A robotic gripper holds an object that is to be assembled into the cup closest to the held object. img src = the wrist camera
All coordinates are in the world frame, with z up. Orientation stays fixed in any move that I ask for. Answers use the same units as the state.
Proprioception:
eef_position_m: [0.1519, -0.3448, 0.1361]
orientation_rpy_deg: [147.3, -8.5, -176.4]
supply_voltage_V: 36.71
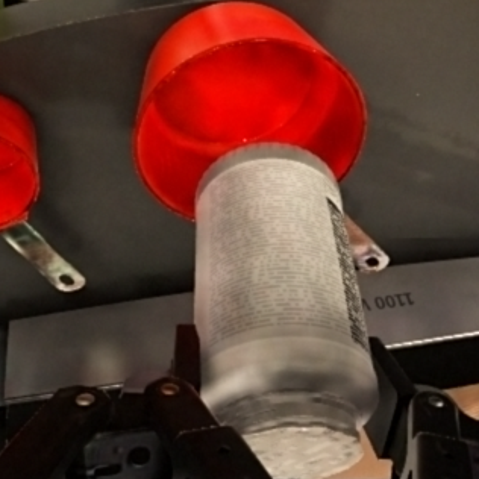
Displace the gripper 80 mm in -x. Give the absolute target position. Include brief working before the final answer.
Now at [0.1519, -0.3448, 0.1361]
Move by [-0.0800, 0.0000, 0.0000]
x: 0.1519 - 0.0800 = 0.0719
y: -0.3448 + 0.0000 = -0.3448
z: 0.1361 + 0.0000 = 0.1361
So: [0.0719, -0.3448, 0.1361]
